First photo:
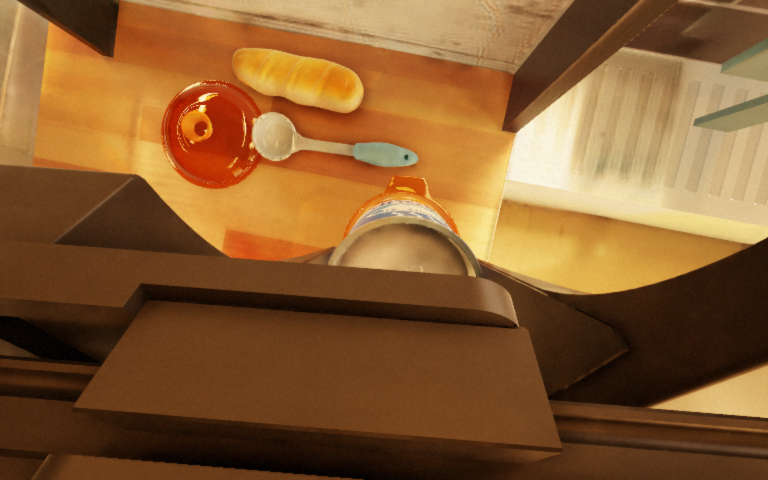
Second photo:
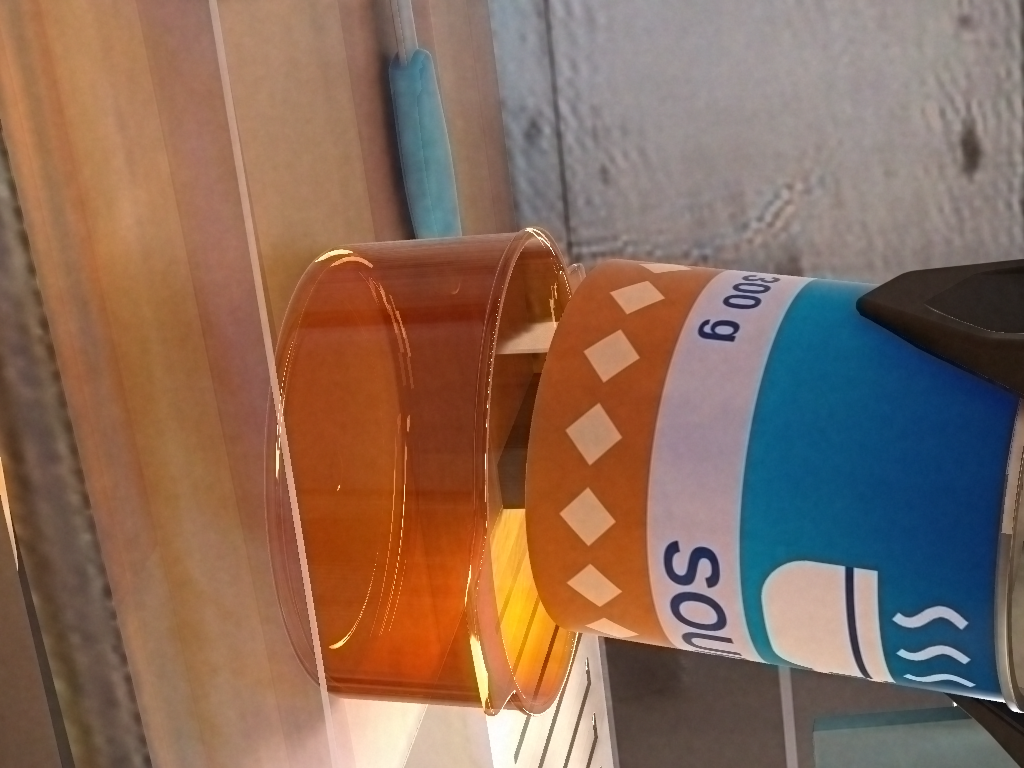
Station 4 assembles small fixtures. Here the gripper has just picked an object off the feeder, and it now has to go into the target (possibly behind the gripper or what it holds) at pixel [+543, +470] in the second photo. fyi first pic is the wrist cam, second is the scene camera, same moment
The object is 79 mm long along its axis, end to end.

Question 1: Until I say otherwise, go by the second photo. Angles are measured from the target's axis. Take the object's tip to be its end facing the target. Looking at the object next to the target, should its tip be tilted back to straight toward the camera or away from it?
Its tip should be tilted back toward the camera.

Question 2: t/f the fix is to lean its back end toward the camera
false

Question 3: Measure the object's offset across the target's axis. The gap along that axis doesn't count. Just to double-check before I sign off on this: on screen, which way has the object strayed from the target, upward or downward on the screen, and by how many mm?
Upward, 4 mm

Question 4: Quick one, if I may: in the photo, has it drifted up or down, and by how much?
Up, 4 mm

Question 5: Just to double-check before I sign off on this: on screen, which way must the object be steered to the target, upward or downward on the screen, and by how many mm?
Downward, 4 mm

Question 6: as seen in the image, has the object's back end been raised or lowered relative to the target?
it's been lowered.

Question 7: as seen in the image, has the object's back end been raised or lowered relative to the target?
it's been lowered.

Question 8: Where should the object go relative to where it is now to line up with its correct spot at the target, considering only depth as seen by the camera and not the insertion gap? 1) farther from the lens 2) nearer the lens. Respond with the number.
2

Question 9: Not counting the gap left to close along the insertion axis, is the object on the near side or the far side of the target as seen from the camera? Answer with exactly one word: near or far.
far
